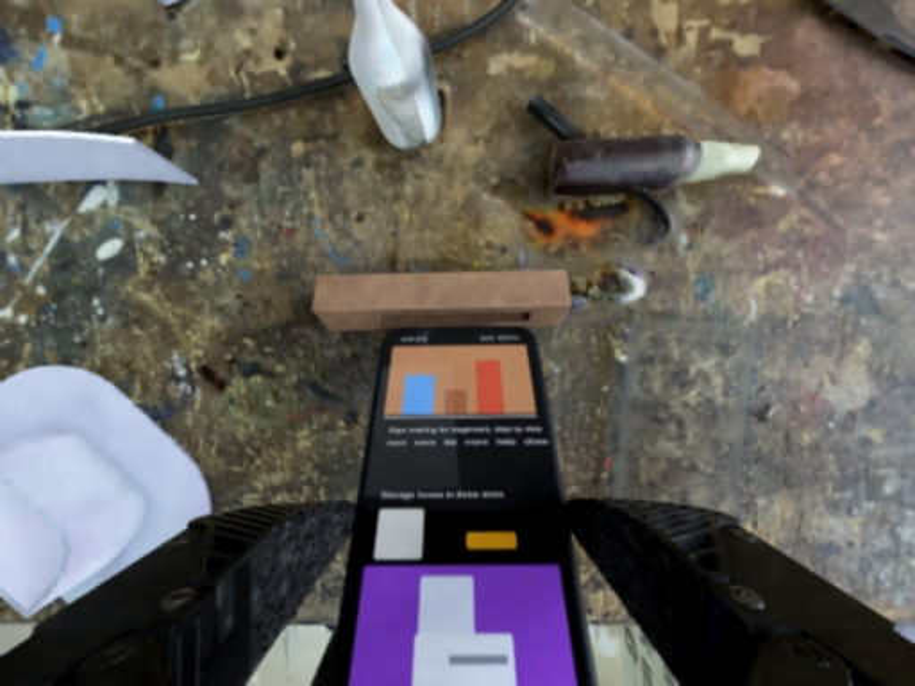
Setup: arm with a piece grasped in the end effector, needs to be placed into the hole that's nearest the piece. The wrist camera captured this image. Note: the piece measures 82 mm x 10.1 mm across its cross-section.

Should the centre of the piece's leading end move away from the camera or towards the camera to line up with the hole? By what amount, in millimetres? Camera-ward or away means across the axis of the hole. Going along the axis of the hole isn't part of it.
Can't tell exactly from this view: probably between 3 mm towards and 7 mm away. I'd look again from closer, or from another side.
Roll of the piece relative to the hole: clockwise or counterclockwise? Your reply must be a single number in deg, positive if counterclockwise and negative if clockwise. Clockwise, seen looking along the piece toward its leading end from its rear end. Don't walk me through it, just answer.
0
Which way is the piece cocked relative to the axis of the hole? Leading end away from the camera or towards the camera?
Away
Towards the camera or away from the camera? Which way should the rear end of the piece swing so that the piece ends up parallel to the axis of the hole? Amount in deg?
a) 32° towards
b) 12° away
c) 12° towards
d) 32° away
b
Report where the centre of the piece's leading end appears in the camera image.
(459, 330)
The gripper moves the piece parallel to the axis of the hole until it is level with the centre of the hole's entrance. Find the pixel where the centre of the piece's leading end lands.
(459, 318)
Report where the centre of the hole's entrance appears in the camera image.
(454, 318)
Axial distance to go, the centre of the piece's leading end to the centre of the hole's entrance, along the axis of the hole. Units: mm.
7 mm
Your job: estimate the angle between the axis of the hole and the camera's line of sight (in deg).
64°
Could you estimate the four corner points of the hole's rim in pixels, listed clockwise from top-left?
(376, 315), (531, 312), (528, 321), (381, 324)
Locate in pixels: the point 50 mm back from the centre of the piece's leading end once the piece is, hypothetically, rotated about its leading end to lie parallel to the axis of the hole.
(460, 423)
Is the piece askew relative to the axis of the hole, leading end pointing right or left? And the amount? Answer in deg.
0°
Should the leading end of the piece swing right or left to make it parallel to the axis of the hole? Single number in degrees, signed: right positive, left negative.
0
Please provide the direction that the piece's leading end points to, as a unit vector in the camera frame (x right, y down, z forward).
[0.00, -0.82, 0.57]
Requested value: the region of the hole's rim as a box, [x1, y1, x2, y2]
[376, 312, 531, 324]
